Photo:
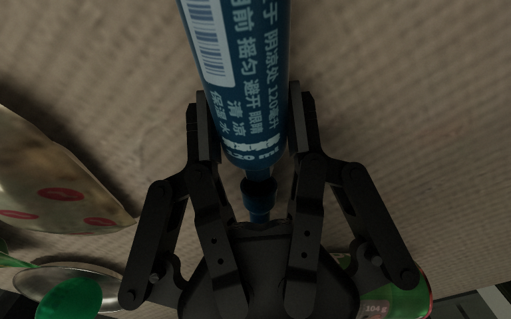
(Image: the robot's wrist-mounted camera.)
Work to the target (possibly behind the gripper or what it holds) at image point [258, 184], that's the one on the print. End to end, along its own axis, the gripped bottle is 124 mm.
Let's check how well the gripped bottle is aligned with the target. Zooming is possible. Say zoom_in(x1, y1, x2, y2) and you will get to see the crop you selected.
zoom_in(140, 30, 350, 240)
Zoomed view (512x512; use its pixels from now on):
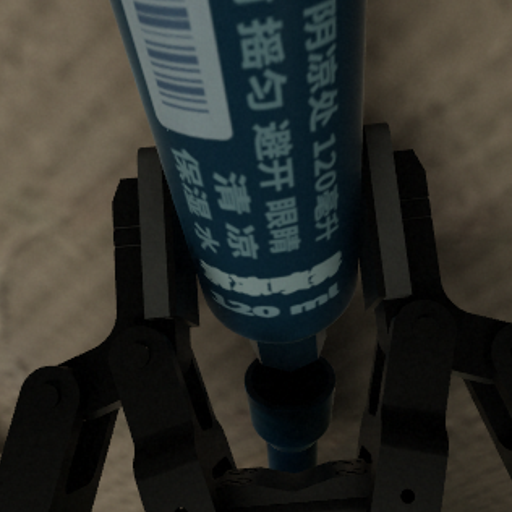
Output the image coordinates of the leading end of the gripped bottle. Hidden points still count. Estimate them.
(288,339)
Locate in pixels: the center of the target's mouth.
(289,376)
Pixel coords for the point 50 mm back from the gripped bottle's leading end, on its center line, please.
(269,207)
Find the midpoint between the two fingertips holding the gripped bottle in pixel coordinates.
(267,175)
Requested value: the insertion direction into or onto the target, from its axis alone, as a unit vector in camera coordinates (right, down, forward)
[0.03, 0.79, 0.61]
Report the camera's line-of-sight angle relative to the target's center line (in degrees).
45.5 degrees
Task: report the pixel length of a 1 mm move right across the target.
3.3
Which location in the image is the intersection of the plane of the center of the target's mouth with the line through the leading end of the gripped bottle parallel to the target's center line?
(289,371)
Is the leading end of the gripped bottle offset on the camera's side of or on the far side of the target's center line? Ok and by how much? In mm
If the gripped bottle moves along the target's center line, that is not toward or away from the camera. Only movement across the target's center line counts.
far side, 2.3 mm
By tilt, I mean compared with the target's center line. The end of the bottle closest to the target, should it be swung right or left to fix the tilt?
It should be swung left.
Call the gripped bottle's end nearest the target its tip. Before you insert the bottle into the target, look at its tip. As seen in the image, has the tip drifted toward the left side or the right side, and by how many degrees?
The right side, 3.5 degrees
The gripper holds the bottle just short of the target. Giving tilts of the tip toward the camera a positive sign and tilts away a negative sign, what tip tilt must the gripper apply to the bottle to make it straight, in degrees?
+13.7°
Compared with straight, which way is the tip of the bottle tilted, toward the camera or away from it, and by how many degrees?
Away from the camera, 13.7°
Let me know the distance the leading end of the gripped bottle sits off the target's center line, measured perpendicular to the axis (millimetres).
2.3 mm
